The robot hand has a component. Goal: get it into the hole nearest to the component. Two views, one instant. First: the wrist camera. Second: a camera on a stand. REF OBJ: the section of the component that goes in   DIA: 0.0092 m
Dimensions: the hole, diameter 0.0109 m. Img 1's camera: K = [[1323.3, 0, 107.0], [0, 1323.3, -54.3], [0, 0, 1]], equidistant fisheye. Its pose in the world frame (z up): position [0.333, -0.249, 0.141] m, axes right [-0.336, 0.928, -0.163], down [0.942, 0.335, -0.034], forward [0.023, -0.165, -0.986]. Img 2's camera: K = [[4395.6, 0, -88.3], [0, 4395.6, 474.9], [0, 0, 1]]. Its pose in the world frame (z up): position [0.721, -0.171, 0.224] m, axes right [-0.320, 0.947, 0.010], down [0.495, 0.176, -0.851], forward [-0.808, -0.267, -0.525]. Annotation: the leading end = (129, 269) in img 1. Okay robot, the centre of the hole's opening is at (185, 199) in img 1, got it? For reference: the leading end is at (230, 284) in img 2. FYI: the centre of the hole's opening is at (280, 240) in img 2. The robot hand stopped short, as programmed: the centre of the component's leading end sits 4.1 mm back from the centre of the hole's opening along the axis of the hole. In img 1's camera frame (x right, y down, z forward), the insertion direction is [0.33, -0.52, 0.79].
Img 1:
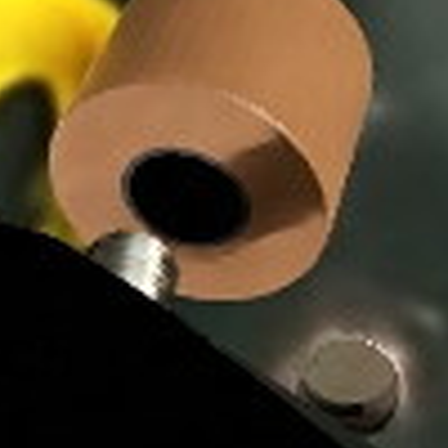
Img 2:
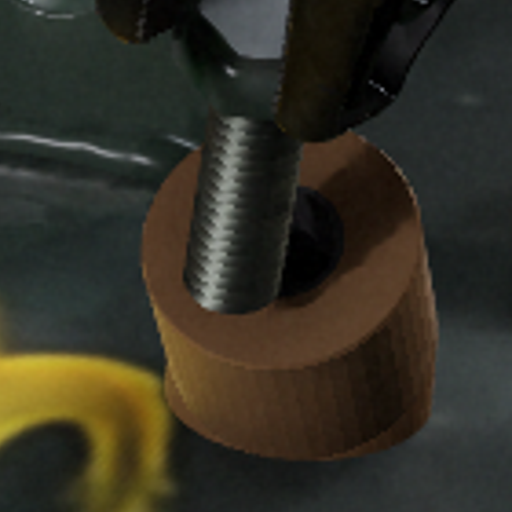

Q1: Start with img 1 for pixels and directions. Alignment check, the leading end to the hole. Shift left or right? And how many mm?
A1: right, 2.1 mm

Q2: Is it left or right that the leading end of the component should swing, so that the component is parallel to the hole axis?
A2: right

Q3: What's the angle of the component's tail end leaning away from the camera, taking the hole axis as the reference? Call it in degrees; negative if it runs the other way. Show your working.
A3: If it were straight, the component would be seen about 50° from end-on
It's seen about 30° from end-on
Its tail end leans 50 - 30 = 20° toward the camera, so its leading end points away from the camera
=> -20

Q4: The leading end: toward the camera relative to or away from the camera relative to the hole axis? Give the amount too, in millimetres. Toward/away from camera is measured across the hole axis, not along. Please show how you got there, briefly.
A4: Img 1: leading end at (129, 269), hole at (185, 199)
Img 2: leading end at (230, 284), hole at (280, 240)
Let g be the gap along the axis, d the offset away from img 1's camera, and s the offset to the right in img 1
s ≈ -2.1 mm
In img 1 it looks 8.2 mm out along the axis: 0.72 g + 0.69 d + 0.01 s = 8.2
In img 2 it looks -3.1 mm out along the axis: 0.46 g - 0.77 d - 0.43 s = -3.1
Solving: g = 4.1 mm, d = 7.6 mm
=> away, 7.6 mm
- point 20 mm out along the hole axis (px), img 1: (114, 359)
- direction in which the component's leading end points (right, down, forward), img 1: [0.11, -0.27, 0.96]
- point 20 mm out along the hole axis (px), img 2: (258, 142)
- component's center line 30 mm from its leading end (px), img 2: (268, 56)
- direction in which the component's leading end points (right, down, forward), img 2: [-0.06, 0.65, 0.76]
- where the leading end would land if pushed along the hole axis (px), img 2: (235, 303)
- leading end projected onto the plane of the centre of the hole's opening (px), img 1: (142, 240)

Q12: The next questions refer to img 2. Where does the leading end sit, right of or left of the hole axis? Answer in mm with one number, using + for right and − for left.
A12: -5.6

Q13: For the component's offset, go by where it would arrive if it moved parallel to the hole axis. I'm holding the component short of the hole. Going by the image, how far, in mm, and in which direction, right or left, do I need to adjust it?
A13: 5.6 mm, right
